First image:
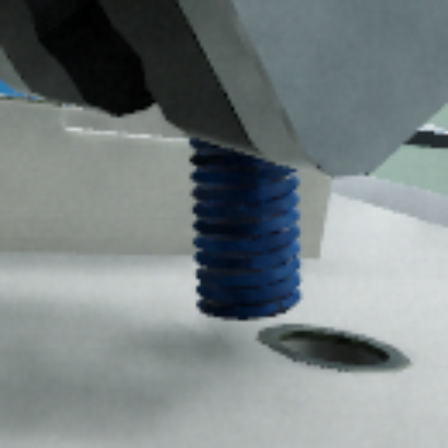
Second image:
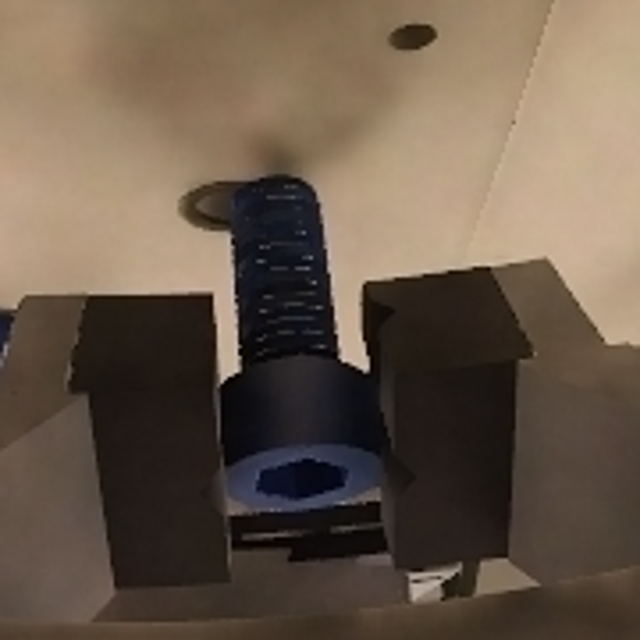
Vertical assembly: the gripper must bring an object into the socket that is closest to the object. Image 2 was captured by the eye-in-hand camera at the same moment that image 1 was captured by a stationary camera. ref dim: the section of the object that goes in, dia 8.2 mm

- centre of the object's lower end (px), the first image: [248, 302]
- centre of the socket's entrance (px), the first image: [333, 347]
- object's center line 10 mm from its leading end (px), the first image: [244, 176]
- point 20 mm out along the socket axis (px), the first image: [378, 97]
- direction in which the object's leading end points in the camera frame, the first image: [0.03, 0.96, 0.28]
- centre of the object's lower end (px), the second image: [274, 203]
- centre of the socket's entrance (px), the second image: [242, 207]
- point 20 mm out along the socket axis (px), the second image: [253, 403]
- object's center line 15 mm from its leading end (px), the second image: [289, 341]
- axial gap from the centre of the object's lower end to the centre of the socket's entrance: 3 mm
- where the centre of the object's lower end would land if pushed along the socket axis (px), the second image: [272, 174]
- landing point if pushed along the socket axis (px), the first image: [242, 339]
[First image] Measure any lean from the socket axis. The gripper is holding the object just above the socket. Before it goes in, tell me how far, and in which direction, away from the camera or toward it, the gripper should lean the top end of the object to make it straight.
8 degrees, away from the camera
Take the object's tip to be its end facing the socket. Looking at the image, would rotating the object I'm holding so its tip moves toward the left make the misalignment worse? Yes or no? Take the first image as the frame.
No
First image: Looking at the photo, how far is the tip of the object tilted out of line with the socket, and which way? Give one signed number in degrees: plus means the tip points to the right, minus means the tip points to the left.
10°
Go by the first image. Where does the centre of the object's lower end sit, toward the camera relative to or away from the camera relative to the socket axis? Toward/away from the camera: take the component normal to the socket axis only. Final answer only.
toward
